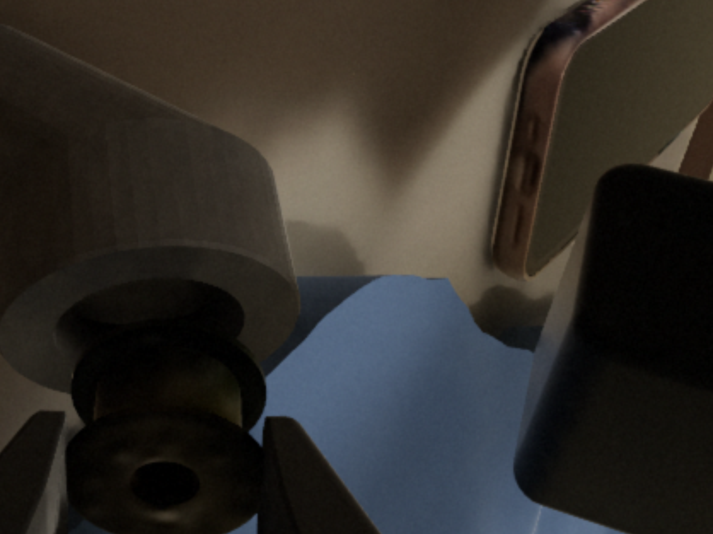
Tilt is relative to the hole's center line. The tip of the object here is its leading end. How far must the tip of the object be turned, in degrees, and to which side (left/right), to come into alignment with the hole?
7 degrees, left

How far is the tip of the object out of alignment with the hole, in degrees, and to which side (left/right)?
7 degrees, right

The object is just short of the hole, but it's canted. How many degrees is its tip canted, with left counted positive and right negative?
-7°

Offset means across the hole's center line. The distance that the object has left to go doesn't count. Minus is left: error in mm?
1.4 mm

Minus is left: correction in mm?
-1.4 mm

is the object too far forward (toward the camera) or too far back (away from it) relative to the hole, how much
too far forward, 7.5 mm

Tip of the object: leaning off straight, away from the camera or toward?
Away

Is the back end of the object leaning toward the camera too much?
Yes
